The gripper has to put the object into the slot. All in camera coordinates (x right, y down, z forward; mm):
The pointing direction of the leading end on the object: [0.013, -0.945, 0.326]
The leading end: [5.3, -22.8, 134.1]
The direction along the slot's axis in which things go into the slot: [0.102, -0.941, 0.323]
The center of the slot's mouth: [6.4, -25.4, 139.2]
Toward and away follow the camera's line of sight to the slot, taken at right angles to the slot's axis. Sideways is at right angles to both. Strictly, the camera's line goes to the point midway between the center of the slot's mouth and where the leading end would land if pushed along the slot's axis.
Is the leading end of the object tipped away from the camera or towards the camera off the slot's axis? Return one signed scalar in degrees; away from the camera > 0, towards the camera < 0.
0
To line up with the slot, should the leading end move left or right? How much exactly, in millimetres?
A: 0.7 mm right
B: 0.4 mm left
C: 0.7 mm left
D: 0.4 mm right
A
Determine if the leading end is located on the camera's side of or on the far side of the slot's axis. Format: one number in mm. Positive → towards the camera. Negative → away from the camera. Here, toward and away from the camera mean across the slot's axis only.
3.9
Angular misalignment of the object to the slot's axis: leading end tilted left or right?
left
